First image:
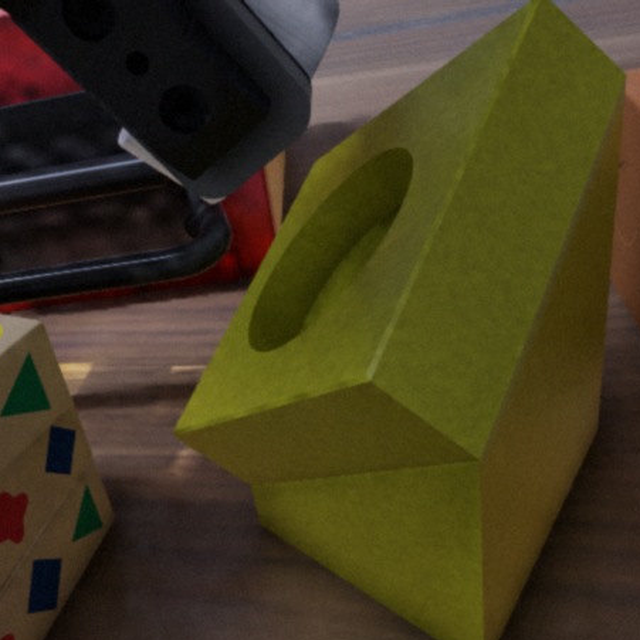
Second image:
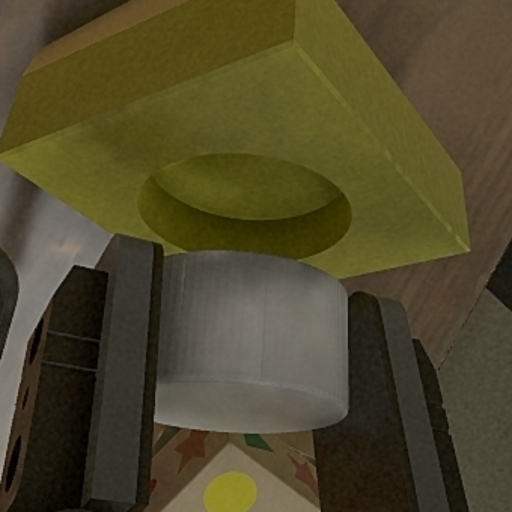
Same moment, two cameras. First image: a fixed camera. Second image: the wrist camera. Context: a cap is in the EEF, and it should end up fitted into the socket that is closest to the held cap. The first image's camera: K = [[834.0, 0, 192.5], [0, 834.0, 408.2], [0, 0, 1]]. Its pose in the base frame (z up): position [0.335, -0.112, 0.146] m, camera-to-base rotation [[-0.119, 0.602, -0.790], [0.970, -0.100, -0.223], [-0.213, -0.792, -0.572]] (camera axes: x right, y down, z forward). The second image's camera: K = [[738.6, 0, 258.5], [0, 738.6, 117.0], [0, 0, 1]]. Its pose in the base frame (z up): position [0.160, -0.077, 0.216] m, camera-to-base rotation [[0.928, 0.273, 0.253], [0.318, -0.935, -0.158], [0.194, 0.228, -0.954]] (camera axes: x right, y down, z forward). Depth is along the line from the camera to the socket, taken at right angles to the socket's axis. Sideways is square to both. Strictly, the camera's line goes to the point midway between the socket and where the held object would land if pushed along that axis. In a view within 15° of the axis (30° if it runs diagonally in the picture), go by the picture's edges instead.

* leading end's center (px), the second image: [236, 293]
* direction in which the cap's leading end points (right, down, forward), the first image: [0.84, 0.46, 0.28]
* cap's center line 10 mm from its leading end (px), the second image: [232, 354]

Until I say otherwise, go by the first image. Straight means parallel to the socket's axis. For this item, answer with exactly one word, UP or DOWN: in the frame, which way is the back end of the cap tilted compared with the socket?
DOWN

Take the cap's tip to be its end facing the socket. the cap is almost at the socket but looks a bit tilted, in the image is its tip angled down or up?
its tip is angled up.
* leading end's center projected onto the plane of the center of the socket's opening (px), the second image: [246, 179]
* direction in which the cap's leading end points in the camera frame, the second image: [0.05, -0.84, 0.55]
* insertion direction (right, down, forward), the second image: [0.07, -0.79, 0.61]

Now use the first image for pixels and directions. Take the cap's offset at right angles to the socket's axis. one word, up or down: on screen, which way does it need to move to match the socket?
down
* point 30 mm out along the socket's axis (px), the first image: [186, 145]
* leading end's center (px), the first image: [270, 105]
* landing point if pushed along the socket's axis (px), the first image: [372, 188]
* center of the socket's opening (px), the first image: [324, 250]
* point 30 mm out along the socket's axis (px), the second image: [230, 364]
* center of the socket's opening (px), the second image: [244, 214]
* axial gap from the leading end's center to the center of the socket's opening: 23 mm

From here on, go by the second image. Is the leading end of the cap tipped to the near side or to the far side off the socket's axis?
near side

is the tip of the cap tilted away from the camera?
no
